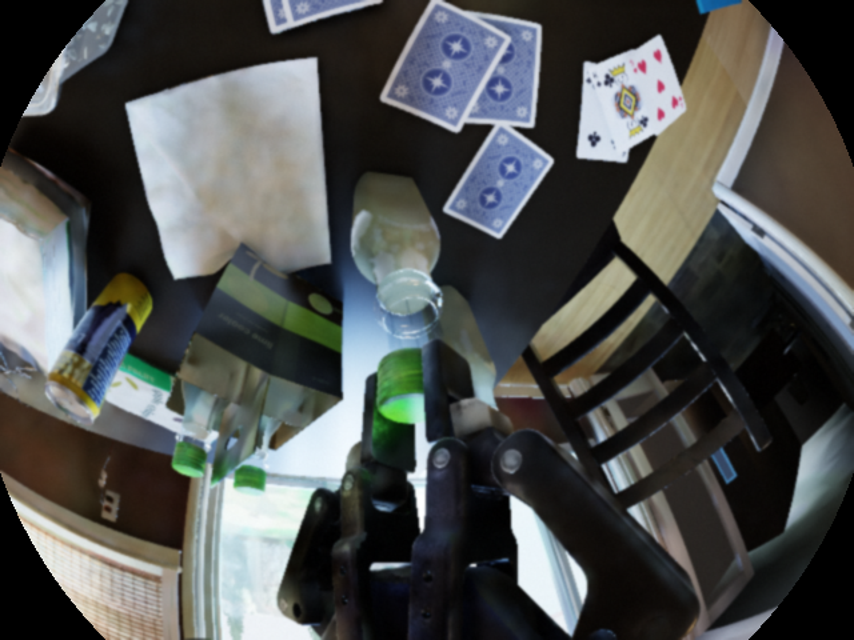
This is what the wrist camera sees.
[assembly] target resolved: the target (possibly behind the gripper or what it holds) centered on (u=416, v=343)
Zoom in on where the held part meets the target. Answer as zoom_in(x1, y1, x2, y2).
zoom_in(340, 300, 480, 440)
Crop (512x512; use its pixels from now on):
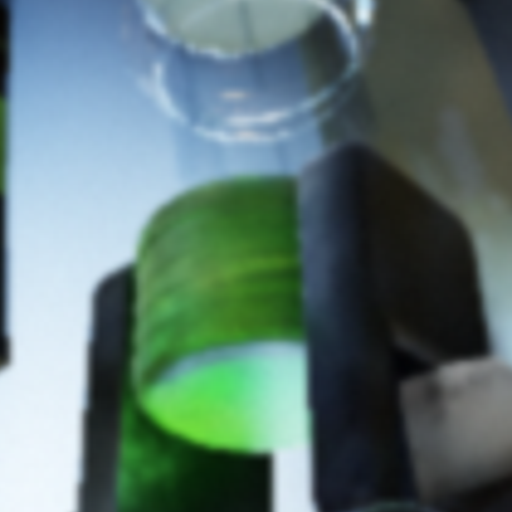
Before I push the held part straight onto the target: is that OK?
Not yet. Tilt the held part's rear end 7° to the right and 3° toward the viewer, pivoting on its leading end. Shift the held part 3.6 mm to the right and 9.4 mm toward the viewer. Then push it straight on.
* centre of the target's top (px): (279, 157)
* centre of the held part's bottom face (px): (261, 249)
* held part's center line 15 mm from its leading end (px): (266, 376)
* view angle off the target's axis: 47°
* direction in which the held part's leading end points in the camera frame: [-0.06, -0.72, 0.69]
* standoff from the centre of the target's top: 3.5 mm
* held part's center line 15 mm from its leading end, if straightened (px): (285, 369)
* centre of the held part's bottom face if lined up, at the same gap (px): (284, 183)
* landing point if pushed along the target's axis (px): (256, 223)
